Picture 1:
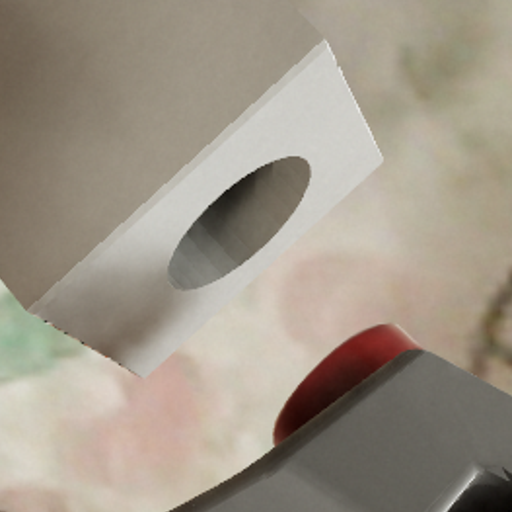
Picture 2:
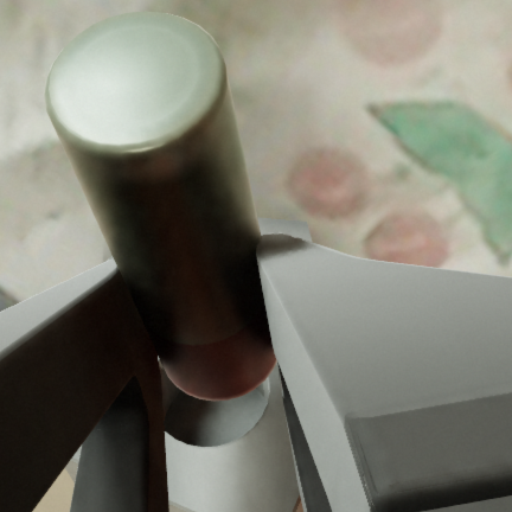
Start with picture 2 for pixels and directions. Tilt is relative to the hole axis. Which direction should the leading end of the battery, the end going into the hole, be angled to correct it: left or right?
left
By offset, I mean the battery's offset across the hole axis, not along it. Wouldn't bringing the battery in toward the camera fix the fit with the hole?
No
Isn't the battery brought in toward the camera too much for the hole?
Yes
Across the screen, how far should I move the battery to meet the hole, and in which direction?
3 mm to the left
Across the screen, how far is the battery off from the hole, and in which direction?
3 mm to the right
